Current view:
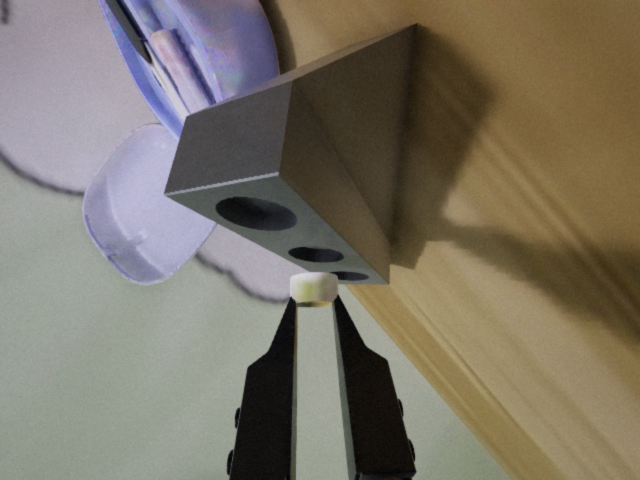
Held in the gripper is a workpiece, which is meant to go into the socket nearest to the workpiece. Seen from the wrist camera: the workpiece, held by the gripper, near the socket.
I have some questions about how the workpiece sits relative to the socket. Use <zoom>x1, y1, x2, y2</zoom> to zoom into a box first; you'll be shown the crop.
<zoom>260, 210, 380, 330</zoom>
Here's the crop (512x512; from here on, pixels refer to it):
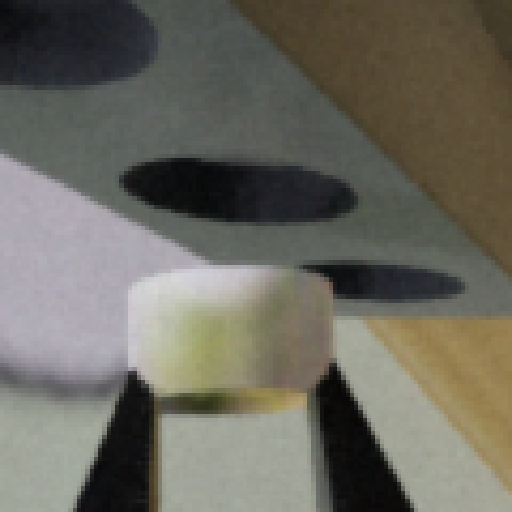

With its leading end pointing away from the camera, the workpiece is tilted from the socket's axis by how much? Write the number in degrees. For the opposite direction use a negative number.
2

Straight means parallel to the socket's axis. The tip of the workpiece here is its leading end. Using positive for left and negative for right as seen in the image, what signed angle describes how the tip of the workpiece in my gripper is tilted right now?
7°
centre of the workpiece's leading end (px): (230, 289)
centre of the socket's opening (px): (239, 193)
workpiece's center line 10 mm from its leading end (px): (234, 394)
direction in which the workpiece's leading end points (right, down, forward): [-0.04, -0.94, 0.35]
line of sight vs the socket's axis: 74 degrees
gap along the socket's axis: 0.96 cm
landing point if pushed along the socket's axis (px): (238, 194)
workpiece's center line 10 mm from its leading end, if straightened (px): (221, 394)
